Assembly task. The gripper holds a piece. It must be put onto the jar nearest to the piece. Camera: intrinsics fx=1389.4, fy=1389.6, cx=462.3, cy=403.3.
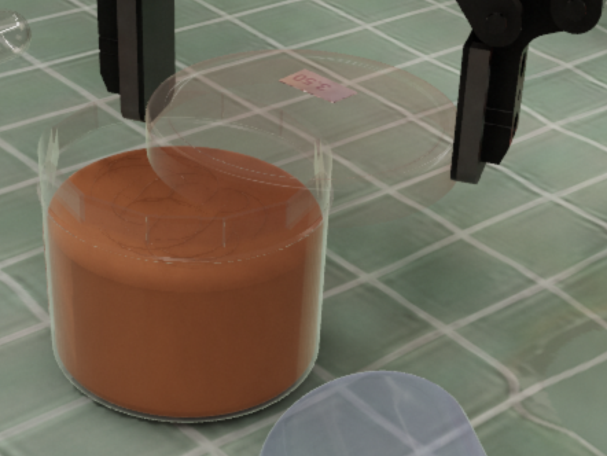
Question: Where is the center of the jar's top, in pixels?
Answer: (188, 149)
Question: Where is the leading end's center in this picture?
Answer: (306, 149)
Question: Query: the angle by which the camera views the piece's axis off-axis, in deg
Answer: 63
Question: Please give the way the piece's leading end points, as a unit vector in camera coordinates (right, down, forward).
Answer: [-0.10, 0.79, 0.60]
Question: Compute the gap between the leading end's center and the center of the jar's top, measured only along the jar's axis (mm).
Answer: 8.9
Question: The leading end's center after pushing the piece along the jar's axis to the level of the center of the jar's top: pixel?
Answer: (304, 179)
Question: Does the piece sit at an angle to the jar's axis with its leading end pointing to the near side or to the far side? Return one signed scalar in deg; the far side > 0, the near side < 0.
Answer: -1
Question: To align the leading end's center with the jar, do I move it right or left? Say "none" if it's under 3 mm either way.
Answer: left
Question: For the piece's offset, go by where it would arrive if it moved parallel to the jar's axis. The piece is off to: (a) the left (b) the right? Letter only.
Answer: b
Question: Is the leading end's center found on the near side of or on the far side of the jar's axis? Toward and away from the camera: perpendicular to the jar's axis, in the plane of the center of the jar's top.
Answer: near side
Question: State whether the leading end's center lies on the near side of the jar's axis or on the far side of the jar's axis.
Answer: near side
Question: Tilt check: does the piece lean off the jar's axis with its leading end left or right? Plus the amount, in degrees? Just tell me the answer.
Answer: 1° right
